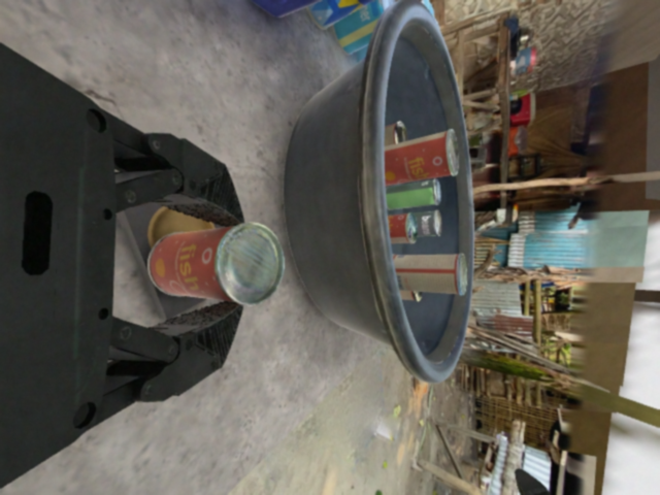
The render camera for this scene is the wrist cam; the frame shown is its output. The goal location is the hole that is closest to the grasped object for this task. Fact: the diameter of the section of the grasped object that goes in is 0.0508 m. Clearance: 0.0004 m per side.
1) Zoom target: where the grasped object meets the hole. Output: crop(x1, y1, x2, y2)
crop(100, 170, 320, 390)
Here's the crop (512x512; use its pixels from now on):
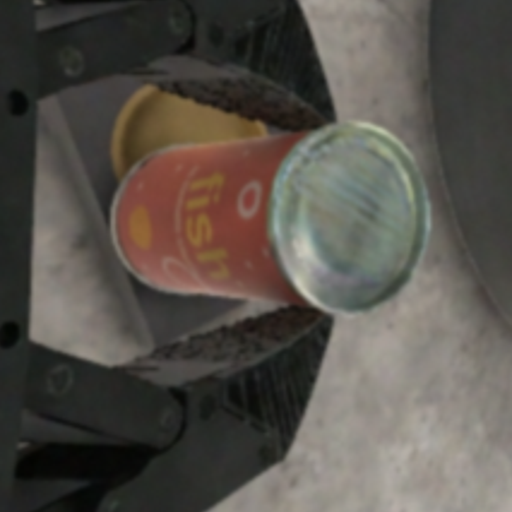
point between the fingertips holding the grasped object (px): x=323, y=217
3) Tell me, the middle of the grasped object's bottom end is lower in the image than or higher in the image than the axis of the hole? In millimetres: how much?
22.8 mm lower
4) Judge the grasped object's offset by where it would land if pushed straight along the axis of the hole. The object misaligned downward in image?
Yes
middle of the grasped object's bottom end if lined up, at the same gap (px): x=210, y=151
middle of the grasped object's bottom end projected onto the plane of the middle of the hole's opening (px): x=180, y=218
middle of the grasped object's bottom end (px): x=192, y=218
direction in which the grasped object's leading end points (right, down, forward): [-0.81, 0.04, 0.58]
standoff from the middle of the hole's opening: 7.8 mm
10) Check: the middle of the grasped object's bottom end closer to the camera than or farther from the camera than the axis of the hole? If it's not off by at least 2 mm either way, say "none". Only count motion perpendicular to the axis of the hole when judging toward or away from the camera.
closer
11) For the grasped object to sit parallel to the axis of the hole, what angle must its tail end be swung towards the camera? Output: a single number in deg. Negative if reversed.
-0.6
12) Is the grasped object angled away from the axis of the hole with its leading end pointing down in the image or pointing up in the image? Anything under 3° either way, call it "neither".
neither
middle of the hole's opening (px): x=199, y=153
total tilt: 0.8°
